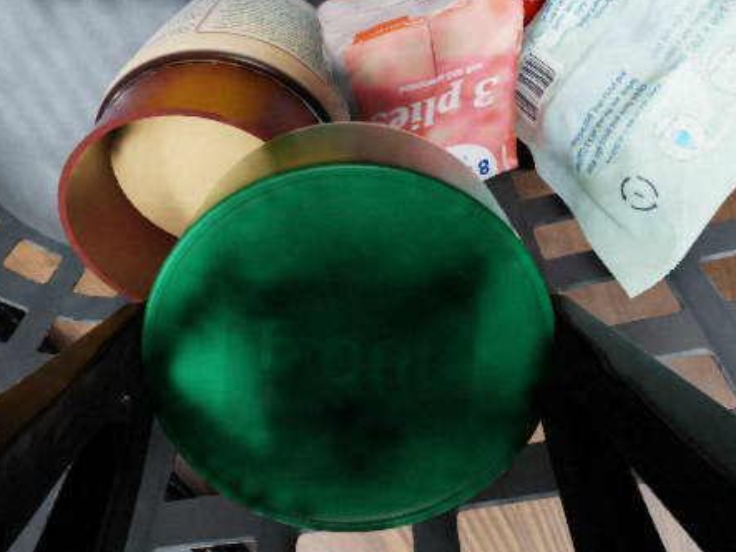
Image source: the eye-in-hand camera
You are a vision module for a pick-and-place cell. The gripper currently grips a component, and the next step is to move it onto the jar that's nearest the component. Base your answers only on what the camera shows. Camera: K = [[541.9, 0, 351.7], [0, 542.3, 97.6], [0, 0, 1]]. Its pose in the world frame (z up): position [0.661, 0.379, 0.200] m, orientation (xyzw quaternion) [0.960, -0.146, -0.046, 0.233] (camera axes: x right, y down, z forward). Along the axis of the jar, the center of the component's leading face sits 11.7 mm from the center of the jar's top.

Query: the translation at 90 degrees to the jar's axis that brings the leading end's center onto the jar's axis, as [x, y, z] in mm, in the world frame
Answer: [-31.6, 14.3, 0.0]
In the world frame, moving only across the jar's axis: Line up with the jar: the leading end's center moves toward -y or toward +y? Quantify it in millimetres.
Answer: +y, 14.3 mm
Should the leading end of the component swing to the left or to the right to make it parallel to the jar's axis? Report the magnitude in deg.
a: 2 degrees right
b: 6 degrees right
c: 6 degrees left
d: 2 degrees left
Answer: d
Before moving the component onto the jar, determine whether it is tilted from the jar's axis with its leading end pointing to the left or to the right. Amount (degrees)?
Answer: right, 2 degrees
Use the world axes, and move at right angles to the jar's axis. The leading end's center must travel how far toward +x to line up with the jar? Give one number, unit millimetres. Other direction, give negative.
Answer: -31.6
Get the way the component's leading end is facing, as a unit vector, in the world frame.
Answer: [-0.10, -0.26, -0.96]
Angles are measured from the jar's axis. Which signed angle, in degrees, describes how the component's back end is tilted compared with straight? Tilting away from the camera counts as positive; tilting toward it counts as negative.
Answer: -16°
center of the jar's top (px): (194, 226)
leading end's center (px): (349, 282)
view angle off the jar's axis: 44 degrees
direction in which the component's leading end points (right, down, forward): [0.00, -0.20, 0.98]
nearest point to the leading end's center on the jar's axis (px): (178, 265)
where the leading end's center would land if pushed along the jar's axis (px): (351, 242)
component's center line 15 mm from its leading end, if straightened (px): (347, 347)
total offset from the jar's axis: 34.7 mm
